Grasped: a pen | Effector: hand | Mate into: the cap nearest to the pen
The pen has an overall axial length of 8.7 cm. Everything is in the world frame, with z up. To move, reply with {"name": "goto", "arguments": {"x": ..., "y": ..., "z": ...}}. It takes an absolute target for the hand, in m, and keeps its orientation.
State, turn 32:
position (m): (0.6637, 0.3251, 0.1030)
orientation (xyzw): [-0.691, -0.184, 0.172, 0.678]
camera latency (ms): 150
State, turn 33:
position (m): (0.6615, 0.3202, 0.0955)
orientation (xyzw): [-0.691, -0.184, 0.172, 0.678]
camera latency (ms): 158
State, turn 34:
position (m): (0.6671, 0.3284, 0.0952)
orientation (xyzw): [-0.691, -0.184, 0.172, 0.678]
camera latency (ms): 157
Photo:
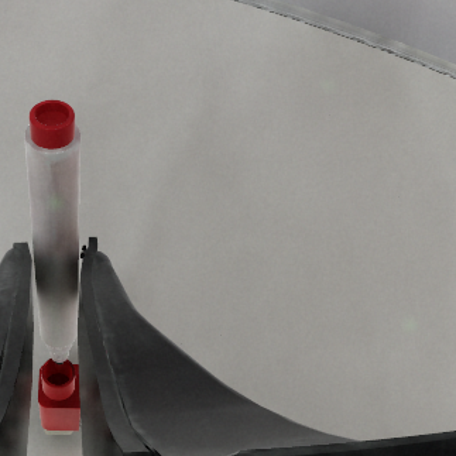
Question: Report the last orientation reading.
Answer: [-0.691, -0.184, 0.172, 0.678]

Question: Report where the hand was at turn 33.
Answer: (0.6615, 0.3202, 0.0955)

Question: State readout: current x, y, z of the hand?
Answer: (0.6671, 0.3284, 0.0952)

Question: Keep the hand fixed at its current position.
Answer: {"name": "goto", "arguments": {"x": 0.6671, "y": 0.3284, "z": 0.0952}}
